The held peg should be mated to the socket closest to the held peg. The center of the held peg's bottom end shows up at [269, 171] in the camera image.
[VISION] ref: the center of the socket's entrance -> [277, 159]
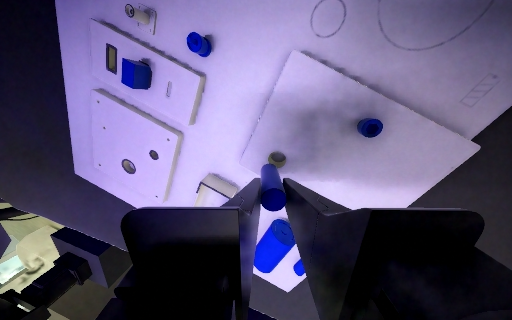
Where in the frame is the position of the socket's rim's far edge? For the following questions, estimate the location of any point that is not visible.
[274, 167]

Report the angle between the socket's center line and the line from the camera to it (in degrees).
23

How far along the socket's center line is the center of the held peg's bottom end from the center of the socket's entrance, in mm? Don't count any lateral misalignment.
8.8 mm

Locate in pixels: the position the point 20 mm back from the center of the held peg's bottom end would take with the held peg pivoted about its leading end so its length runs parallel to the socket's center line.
[265, 182]

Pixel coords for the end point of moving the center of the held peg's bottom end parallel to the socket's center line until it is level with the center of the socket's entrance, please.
[270, 167]

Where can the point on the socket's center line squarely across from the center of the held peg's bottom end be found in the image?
[276, 163]

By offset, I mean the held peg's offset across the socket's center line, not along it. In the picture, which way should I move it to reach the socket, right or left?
right

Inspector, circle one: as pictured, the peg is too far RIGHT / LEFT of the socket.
Left

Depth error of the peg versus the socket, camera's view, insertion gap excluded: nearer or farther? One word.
farther

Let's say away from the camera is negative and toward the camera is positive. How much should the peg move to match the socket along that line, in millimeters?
+9.6 mm

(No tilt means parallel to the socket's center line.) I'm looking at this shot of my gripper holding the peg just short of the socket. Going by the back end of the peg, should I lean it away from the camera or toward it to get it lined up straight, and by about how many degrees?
Away from the camera, 9°

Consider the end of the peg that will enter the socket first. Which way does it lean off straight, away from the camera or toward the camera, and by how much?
Away from the camera, 9°
